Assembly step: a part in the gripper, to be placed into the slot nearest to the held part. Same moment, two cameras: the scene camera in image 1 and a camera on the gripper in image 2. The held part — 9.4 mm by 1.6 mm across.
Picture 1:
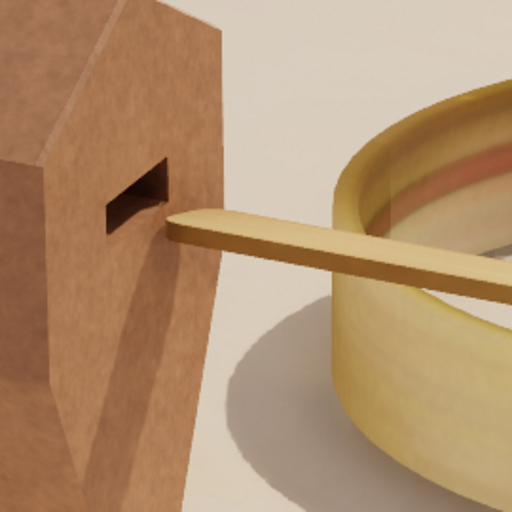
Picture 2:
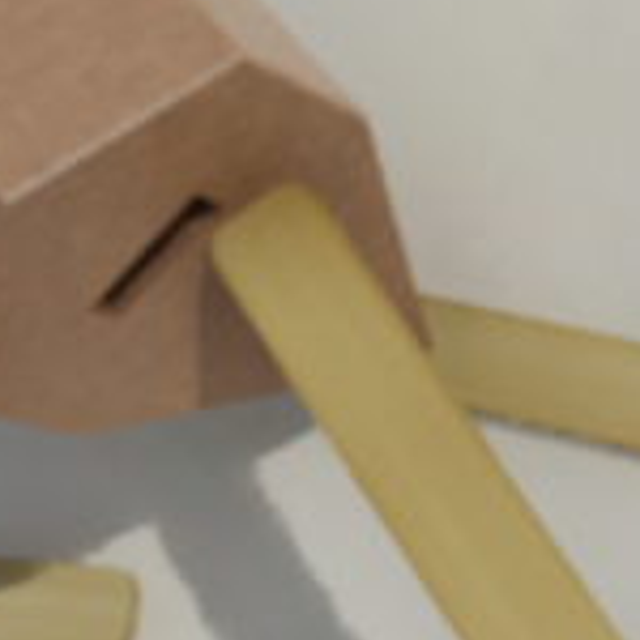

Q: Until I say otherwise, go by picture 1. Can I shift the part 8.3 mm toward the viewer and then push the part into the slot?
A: Not yet. Swing the part's tail end 6 deg away from the viewer, pivoting on its leading end. Twist it 13 deg anticlockwise, as seen from its tail end. Then make that move, and slide it straight in.
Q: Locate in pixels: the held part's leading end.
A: x=182, y=222
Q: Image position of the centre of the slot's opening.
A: x=137, y=203
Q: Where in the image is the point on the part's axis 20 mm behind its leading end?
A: x=376, y=258
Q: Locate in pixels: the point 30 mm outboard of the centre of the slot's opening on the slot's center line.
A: x=452, y=258
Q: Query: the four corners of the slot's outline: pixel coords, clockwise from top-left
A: x=105, y=205, x=167, y=155, x=168, y=201, x=106, y=251
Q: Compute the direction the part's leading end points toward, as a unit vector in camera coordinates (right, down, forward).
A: [-0.88, -0.16, 0.46]
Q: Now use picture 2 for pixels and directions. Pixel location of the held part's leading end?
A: x=252, y=210
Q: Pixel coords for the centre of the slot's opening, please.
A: x=156, y=258
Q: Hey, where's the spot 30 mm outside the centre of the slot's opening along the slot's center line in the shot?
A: x=392, y=539
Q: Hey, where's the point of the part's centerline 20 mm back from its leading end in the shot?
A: x=384, y=406
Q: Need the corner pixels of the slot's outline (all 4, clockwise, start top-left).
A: x=195, y=194, x=223, y=206, x=119, y=320, x=88, y=310
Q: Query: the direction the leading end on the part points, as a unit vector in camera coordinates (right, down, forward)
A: [-0.54, -0.72, 0.44]
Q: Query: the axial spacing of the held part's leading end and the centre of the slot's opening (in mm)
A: 0.8 mm
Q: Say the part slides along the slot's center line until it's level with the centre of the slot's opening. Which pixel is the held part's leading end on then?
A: x=246, y=203
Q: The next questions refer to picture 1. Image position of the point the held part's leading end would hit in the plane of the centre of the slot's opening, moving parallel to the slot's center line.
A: x=173, y=220
